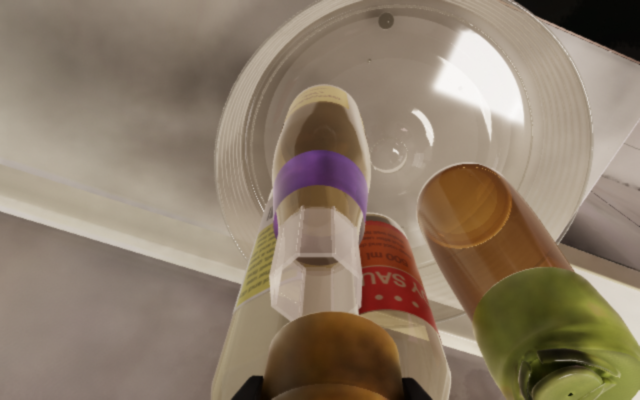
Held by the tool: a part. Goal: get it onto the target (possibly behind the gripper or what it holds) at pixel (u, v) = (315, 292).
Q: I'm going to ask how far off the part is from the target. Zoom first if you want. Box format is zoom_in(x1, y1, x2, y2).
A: zoom_in(240, 190, 450, 400)
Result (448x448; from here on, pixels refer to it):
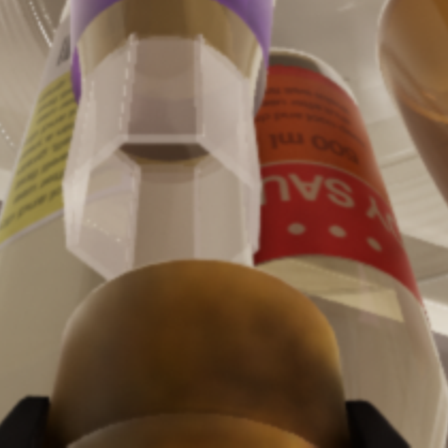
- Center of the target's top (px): x=161, y=217
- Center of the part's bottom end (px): x=198, y=355
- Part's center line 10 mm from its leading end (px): x=197, y=428
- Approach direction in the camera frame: [0.02, -0.43, 0.90]
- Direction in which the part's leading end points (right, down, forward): [0.04, -0.51, 0.86]
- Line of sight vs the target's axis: 37.5°
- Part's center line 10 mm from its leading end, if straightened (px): x=199, y=422
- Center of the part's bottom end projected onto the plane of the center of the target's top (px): x=197, y=265
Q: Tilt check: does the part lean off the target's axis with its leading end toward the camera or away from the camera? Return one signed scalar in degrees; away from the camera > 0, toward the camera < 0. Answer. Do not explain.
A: -5.1
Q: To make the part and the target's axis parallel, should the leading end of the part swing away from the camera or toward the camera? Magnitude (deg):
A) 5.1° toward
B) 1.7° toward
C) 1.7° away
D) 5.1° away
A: D
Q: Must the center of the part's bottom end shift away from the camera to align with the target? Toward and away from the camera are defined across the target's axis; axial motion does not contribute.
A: No
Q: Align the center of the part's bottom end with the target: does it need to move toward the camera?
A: Yes
